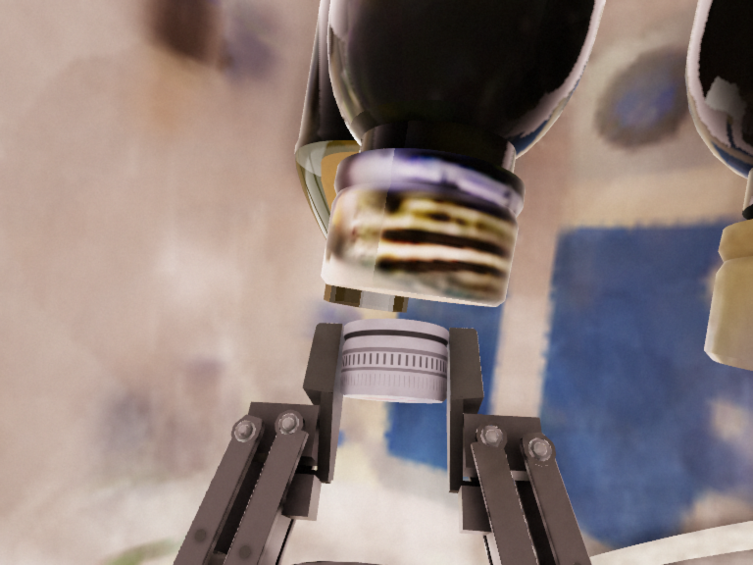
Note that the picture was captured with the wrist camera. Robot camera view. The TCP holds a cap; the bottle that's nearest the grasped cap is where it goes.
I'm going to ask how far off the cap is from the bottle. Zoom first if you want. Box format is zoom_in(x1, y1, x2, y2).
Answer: zoom_in(240, 160, 530, 450)
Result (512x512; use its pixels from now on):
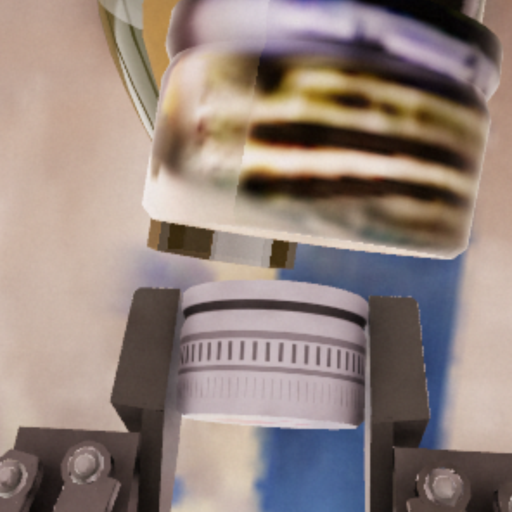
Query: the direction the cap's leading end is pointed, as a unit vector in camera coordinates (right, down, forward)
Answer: [0.06, -0.95, 0.32]
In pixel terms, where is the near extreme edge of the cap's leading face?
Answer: (279, 280)
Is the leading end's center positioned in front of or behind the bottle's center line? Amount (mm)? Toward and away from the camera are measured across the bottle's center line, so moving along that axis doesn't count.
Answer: Can't tell exactly from this view: probably between 7.0 mm in front and 11.0 mm behind. I'd look again from closer, or from another side.
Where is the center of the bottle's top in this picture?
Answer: (219, 258)
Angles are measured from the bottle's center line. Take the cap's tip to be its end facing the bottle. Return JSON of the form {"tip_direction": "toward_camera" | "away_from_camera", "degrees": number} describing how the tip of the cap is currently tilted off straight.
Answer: {"tip_direction": "away_from_camera", "degrees": 18}
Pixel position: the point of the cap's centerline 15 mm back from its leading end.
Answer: (270, 398)
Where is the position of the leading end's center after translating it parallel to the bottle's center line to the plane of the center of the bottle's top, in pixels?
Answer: (280, 268)
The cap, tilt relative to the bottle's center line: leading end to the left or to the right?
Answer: left
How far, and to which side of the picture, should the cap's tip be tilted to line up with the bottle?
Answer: 5° to the right
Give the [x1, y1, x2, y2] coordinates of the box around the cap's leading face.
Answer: [184, 279, 367, 319]
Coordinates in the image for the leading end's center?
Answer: (274, 301)
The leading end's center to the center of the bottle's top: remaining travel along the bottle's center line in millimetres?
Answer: 5.4 mm
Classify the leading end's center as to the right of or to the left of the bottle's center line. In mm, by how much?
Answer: right, 9.8 mm
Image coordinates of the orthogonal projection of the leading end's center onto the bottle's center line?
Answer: (214, 291)
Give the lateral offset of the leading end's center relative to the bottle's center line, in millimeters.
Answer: 9.8 mm
